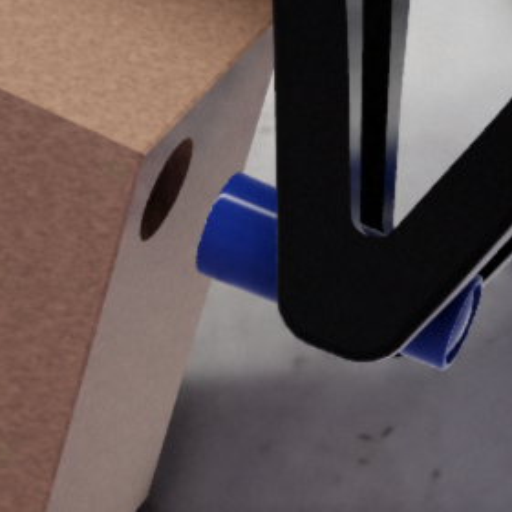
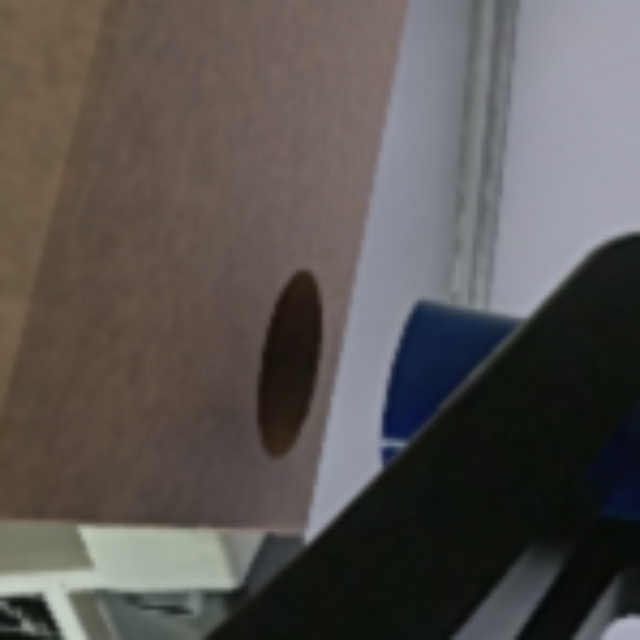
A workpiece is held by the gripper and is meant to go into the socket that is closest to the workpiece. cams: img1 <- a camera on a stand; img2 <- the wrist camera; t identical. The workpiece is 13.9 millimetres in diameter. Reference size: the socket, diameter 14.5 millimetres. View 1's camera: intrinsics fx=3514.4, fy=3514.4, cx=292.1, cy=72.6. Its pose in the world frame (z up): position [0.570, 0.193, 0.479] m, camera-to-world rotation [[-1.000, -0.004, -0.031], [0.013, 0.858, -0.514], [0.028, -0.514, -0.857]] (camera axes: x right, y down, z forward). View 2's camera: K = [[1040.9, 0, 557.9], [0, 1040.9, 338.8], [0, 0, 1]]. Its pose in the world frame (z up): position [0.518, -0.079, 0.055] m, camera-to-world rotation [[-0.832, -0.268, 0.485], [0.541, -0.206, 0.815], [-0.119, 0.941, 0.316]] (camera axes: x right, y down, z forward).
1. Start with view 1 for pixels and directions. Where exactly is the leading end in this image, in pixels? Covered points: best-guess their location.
(219, 222)

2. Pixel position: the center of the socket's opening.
(166, 189)

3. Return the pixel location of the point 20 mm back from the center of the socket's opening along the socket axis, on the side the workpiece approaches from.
(305, 253)

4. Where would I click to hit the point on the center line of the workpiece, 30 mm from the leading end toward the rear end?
(433, 311)

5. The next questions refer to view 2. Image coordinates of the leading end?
(405, 385)

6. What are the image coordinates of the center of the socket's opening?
(292, 364)

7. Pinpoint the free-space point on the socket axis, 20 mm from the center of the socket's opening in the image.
(552, 402)

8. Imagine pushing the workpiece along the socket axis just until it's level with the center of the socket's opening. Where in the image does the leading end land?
(299, 369)

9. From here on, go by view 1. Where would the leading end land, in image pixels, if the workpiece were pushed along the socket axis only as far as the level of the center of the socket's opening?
(160, 195)

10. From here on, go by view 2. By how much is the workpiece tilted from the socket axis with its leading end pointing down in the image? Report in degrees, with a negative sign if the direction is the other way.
-3

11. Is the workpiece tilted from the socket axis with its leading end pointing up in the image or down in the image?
Up

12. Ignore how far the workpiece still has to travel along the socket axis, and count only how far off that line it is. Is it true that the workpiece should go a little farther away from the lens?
No

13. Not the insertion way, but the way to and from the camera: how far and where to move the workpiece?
1.8 mm closer to the camera

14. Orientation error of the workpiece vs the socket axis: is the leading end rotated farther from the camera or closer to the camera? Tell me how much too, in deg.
0 degrees

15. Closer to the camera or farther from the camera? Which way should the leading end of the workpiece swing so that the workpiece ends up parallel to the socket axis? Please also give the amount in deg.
0 degrees

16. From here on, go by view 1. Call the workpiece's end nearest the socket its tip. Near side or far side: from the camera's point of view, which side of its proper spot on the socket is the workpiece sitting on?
Near side
